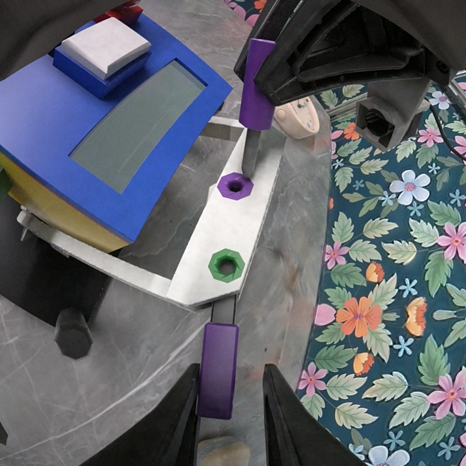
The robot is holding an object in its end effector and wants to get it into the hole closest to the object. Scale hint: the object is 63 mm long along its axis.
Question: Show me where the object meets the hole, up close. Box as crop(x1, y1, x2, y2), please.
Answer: crop(190, 100, 290, 200)
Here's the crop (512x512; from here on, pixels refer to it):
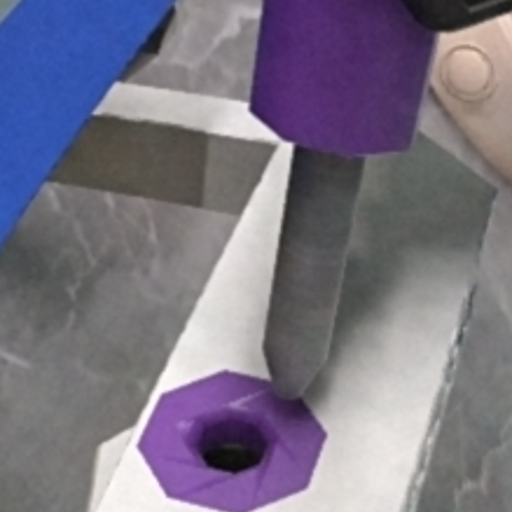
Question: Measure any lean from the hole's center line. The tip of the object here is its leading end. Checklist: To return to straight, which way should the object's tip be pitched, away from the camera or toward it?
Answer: The tip should be pitched 11° away from the camera.
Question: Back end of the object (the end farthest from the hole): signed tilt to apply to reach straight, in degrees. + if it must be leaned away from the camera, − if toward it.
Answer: -11°
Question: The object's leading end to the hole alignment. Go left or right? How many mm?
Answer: 5.1 mm left
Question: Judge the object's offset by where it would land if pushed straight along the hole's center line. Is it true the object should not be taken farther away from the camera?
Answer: Yes
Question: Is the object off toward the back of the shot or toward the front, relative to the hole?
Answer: Toward the back
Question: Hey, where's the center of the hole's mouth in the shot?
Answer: (232, 439)
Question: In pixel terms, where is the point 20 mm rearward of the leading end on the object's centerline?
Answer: (319, 208)
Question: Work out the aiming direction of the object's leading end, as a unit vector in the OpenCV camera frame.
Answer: [-0.10, 0.62, 0.77]
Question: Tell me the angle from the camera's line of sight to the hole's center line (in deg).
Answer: 40
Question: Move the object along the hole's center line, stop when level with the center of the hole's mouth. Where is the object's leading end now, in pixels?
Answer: (285, 421)
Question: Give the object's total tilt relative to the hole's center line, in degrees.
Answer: 13
